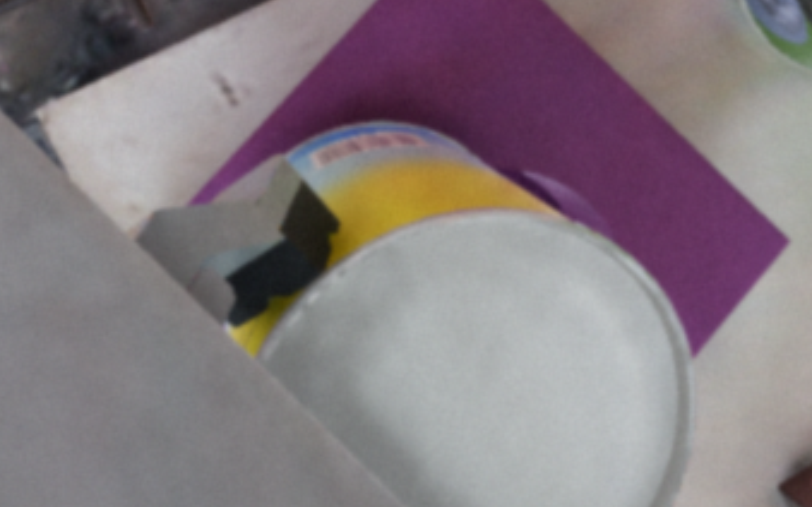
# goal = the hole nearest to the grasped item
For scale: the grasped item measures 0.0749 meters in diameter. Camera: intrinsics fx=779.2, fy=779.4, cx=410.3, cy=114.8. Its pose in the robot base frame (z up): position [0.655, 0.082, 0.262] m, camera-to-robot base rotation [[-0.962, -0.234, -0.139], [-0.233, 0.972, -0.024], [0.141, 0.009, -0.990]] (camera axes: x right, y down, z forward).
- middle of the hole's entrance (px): [498, 310]
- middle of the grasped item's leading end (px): [376, 270]
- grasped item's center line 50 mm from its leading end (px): [429, 363]
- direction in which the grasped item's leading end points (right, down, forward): [-0.24, -0.16, 0.96]

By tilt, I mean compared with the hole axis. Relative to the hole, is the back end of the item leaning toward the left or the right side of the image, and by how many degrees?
Toward the right side, 6 degrees

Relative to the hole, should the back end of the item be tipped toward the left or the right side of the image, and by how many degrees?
Toward the left side, 6 degrees

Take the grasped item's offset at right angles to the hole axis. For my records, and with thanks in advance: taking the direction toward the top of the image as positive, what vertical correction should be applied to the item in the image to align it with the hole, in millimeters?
-14.5 mm

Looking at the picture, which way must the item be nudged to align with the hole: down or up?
Down

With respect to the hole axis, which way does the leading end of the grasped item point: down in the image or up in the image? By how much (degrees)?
up, 9°

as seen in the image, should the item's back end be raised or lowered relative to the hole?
it should be raised.

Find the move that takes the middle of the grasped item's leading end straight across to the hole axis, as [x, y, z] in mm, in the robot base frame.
[-37.0, 6.0, 0.0]

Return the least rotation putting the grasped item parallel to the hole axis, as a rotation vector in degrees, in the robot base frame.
[7, 8, 0]

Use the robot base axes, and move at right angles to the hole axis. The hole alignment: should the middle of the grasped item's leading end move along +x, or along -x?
-x
